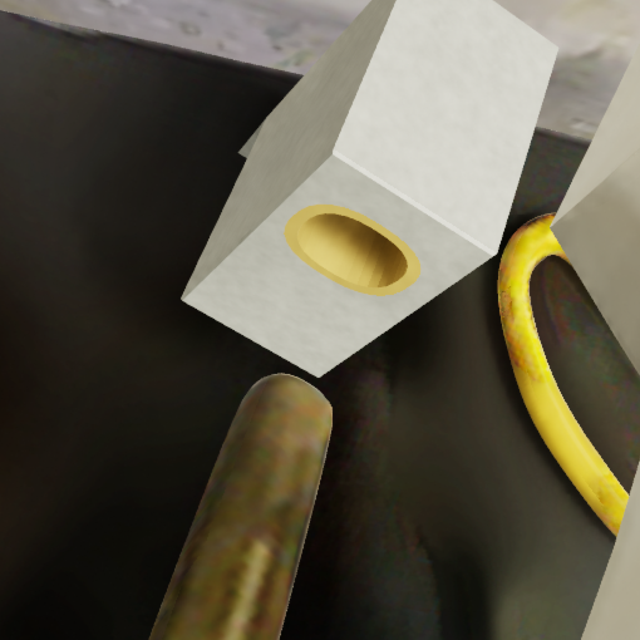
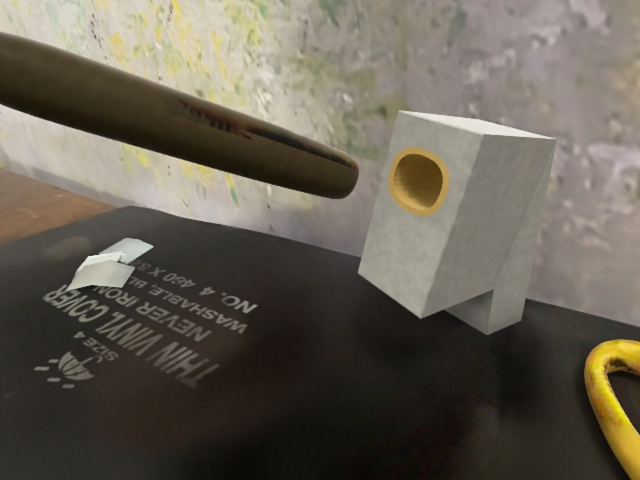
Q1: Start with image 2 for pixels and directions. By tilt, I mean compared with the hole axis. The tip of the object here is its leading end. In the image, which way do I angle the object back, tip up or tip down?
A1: Tip up
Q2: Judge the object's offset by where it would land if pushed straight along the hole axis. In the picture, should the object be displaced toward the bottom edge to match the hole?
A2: Yes
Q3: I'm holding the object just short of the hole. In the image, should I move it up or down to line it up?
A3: down
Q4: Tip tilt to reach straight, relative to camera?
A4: 4° toward the camera.
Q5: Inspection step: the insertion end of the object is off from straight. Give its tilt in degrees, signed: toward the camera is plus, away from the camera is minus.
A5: -4°
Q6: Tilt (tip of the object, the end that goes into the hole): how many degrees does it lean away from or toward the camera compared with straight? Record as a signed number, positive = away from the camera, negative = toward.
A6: 4°
